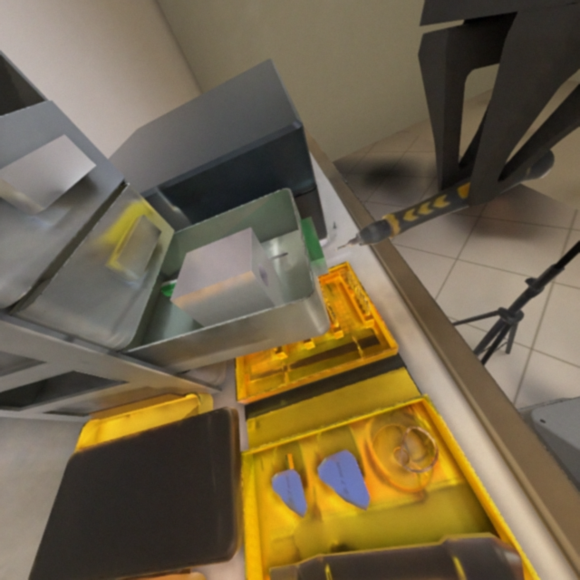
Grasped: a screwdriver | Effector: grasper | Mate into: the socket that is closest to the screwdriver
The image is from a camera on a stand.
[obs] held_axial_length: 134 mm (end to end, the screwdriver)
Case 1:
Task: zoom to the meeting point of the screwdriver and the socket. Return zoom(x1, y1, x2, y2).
zoom(210, 100, 420, 310)
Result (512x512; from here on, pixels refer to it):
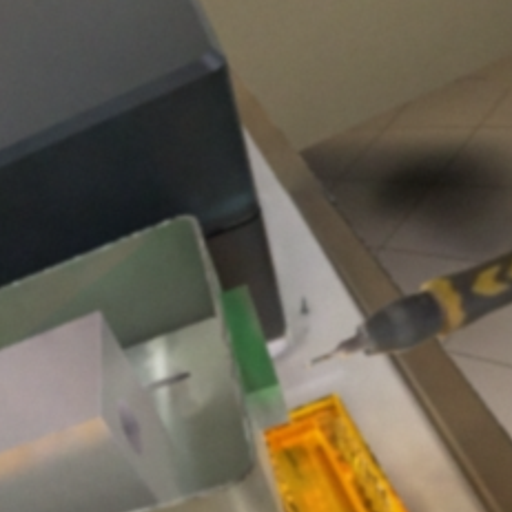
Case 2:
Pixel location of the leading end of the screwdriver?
(304, 366)
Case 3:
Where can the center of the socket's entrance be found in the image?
(131, 427)
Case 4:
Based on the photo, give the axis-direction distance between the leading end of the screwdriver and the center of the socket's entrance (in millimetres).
50.2
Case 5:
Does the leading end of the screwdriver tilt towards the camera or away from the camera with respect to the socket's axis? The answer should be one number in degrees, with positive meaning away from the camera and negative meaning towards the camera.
-7
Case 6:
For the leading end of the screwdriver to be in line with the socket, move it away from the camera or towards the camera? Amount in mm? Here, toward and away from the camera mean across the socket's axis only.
Unclear from this view: somewhere between 7.0 mm towards and 4.0 mm away. A closer look or another angle would help.
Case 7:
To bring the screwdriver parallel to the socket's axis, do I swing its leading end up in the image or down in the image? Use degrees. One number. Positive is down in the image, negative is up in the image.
-3
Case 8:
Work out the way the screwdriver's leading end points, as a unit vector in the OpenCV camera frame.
[-0.92, 0.39, 0.05]
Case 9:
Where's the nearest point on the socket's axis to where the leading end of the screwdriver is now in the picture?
(304, 366)
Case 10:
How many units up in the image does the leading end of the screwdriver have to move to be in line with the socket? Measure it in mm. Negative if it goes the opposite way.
0.1
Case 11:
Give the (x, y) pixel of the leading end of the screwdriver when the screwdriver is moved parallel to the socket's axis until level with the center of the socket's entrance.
(132, 427)
